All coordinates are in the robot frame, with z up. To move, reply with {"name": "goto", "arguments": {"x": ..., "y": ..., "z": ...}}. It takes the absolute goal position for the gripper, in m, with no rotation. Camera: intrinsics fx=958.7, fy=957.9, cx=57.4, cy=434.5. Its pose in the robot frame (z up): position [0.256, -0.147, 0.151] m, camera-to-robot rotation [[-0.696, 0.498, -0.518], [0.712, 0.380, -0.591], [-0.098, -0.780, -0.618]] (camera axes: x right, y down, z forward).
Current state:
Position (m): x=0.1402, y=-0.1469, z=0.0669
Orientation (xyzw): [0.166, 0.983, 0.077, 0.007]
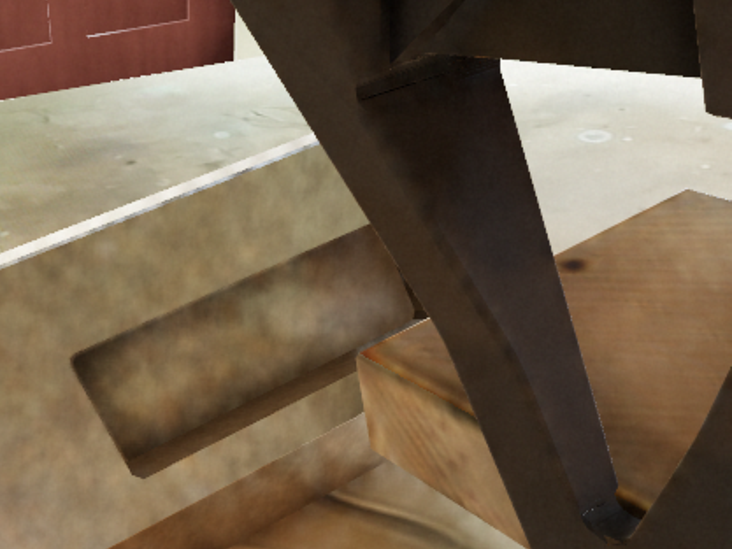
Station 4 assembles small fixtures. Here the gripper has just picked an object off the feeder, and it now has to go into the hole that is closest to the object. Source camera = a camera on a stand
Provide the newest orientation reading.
[0.166, 0.983, 0.077, 0.007]
